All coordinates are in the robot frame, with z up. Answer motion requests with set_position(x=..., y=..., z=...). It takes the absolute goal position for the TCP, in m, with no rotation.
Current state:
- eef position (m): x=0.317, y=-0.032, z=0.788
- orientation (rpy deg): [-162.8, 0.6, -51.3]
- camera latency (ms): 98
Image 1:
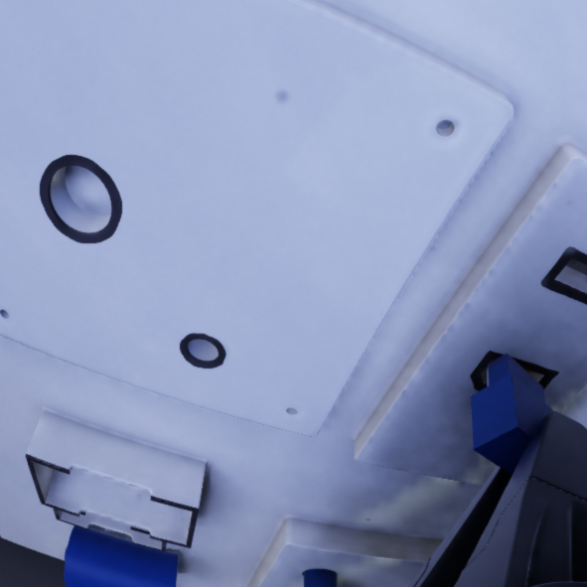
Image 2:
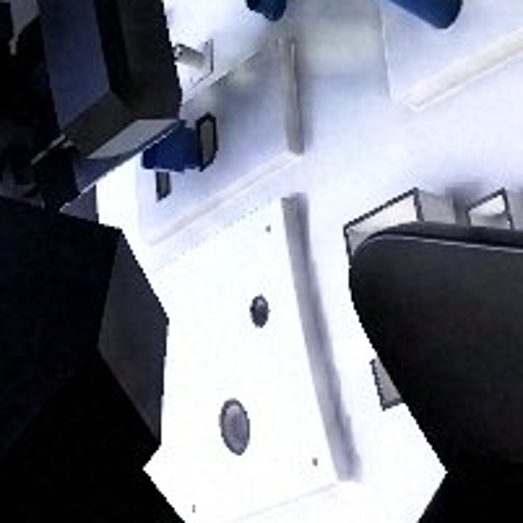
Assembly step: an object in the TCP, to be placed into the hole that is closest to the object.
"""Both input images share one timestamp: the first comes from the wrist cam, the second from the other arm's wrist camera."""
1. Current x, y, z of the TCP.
x=0.317, y=-0.032, z=0.788
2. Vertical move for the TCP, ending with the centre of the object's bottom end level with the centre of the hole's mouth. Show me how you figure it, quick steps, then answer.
Now at x=0.317, y=-0.032, z=0.788
Move by x=0.000, y=0.000, z=-0.005
x: 0.317 + 0.000 = 0.317
y: -0.032 + 0.000 = -0.032
z: 0.788 - 0.005 = 0.783
So: set_position(x=0.317, y=-0.032, z=0.783)
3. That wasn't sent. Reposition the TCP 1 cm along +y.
set_position(x=0.317, y=-0.022, z=0.788)
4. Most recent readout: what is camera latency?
98 ms
